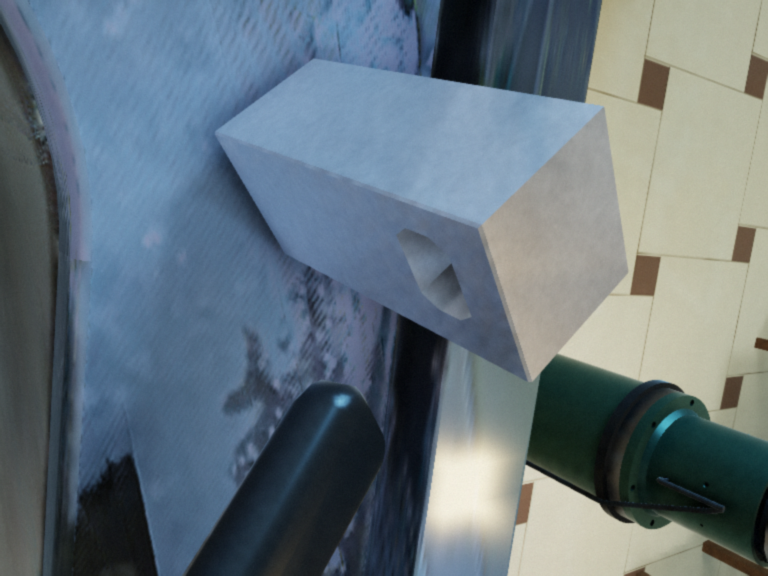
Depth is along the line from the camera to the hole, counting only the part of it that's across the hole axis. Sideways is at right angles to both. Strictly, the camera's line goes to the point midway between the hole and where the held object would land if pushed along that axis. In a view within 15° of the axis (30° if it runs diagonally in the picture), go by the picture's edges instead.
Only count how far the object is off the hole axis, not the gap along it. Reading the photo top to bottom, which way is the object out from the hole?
Toward the bottom
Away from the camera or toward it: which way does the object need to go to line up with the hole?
away
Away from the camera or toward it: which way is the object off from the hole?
toward
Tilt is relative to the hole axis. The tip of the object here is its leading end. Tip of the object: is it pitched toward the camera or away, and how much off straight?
Away, 15°
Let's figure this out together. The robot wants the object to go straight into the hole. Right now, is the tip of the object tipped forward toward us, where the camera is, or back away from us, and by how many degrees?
Back away from us, 15 degrees.
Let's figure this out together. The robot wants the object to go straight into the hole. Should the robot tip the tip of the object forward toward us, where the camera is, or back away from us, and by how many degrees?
Forward toward us, 15 degrees.
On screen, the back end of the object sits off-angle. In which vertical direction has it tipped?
Down
